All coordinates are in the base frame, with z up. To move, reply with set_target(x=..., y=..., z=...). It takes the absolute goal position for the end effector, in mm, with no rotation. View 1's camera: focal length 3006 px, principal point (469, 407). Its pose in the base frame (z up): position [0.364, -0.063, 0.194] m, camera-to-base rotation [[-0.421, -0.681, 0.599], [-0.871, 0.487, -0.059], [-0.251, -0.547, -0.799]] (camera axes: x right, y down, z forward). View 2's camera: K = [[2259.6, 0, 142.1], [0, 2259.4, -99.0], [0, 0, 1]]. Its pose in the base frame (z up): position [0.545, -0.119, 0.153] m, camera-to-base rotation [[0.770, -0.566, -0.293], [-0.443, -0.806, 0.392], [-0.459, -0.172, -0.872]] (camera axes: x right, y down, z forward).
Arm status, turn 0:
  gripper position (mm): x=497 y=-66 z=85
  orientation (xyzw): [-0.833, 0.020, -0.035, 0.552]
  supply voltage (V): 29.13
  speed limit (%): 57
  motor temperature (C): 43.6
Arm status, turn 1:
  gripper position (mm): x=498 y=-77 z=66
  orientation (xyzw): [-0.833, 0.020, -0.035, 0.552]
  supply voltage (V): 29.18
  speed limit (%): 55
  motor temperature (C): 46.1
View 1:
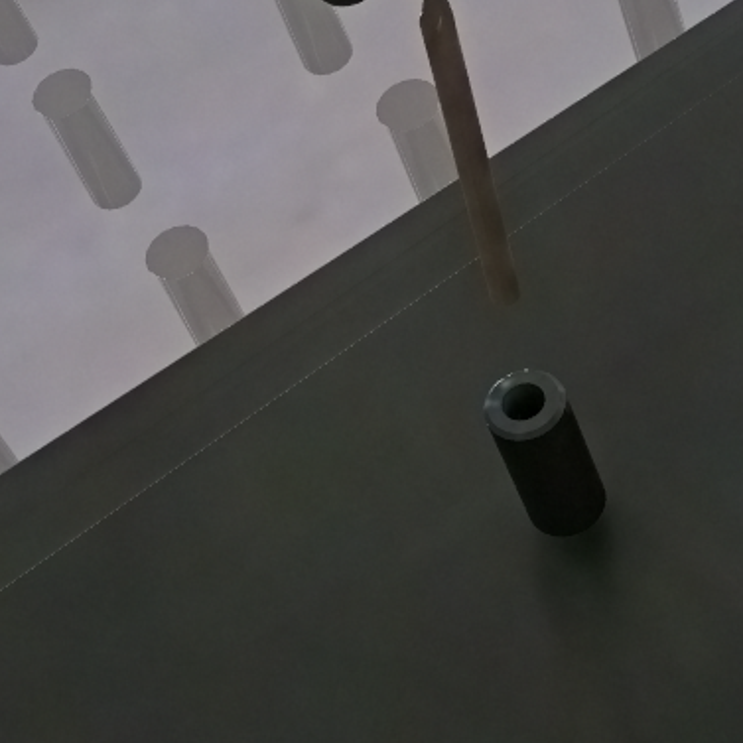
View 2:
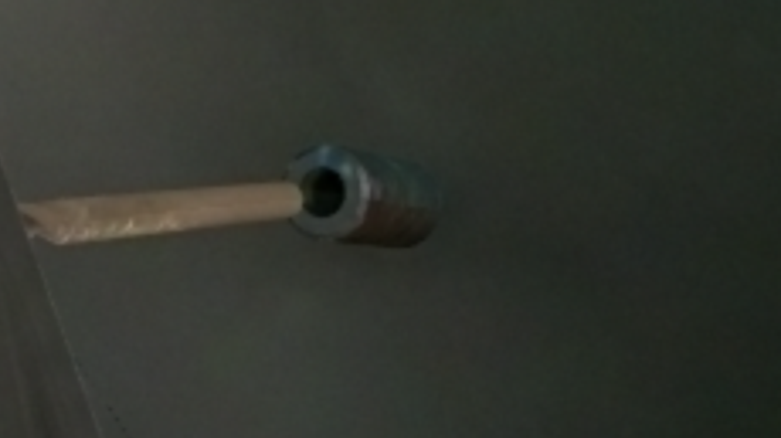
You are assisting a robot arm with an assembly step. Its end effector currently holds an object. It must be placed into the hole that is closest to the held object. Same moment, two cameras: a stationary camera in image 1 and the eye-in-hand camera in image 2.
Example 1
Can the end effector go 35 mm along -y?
set_target(x=498, y=-112, z=66)
